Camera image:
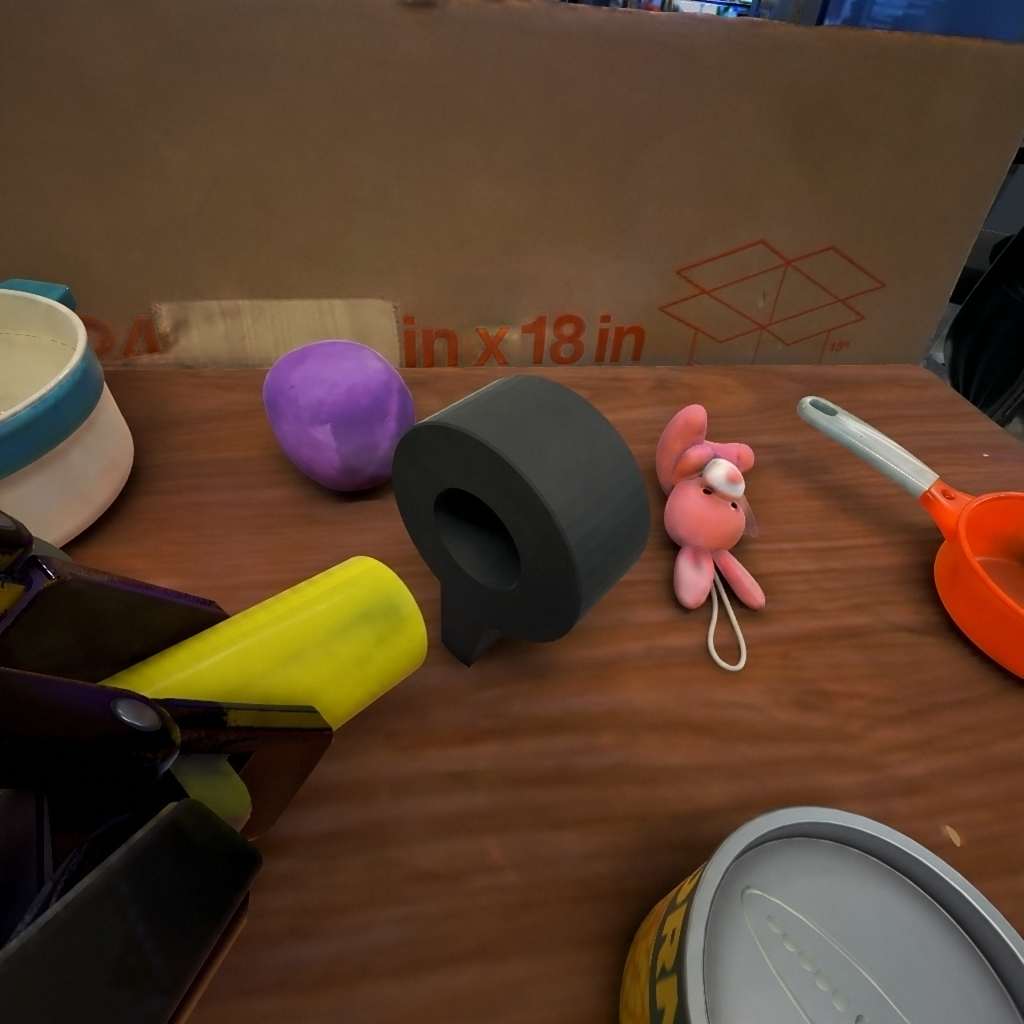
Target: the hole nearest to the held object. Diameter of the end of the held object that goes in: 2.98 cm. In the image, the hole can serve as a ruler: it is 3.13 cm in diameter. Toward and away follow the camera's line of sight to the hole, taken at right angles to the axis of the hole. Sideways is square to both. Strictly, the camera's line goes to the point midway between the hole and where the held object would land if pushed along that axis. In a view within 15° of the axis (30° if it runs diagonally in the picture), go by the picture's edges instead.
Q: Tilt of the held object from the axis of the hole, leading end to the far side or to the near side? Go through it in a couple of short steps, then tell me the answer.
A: If it were straight, the held object would be seen about 71° from end-on
It's seen about 60° from end-on
Its back end leans 71 - 60 = 11° to the near side, so its leading end points to the far side
Answer: far side
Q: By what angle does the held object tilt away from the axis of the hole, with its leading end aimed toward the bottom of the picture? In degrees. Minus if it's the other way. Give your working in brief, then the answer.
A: Leading end at (382, 614)
30 mm back along its center line: (262, 686)
If it were straight, that would be at (265, 703)
The difference has a component of 14.8 px toward the top of the picture
At about 5.07 px/mm, that's 14.8 / 5.07 = 2.9 mm
Its back end leans asin(2.9 / 30) = 6° that way, so its leading end points toward the bottom of the picture
Answer: +6
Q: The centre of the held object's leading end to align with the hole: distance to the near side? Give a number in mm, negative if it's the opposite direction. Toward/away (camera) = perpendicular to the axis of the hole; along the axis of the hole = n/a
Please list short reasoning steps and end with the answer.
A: Leading end at (382, 614), hole at (475, 540)
Gap along the axis ≈ 30.5 mm
Pushed straight in, it lands at (473, 544)
Its miss has a component of 3.6 px to the far side
Scale that way ≈ 1.92 px/mm
Offset = 3.6 / 1.92 = 1.9 mm
Answer: +1.9
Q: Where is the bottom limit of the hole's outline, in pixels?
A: (511, 588)
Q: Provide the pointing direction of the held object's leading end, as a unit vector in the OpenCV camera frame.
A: [0.61, -0.34, 0.72]
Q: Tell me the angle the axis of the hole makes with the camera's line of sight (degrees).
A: 60°
